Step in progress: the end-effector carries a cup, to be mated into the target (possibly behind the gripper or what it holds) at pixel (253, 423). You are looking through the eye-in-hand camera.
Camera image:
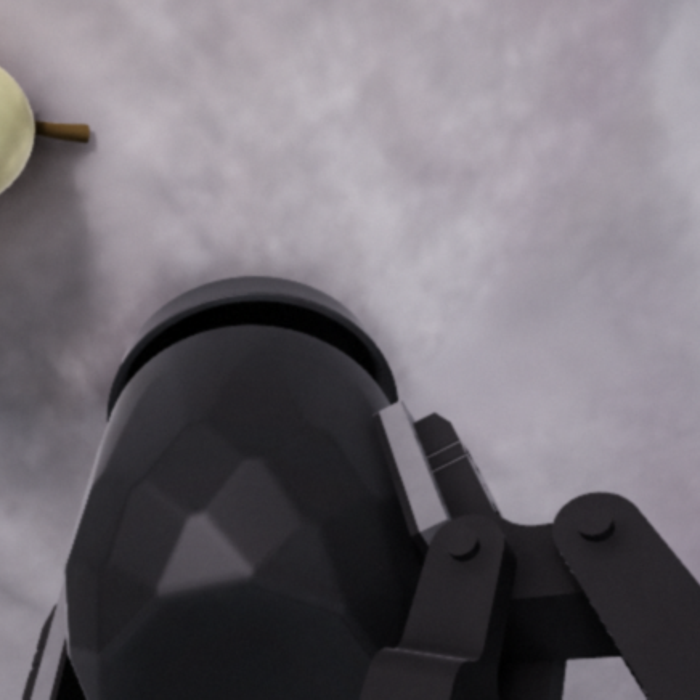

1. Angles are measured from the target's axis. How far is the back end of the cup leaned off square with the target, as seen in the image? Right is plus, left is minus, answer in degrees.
-4°
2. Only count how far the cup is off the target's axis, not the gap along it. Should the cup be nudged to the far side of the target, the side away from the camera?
Yes
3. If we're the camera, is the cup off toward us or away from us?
toward us
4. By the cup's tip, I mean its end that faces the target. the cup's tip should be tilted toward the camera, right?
yes
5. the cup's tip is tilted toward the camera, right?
no
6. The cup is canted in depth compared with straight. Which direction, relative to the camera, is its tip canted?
Away from the camera
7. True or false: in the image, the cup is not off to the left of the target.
False
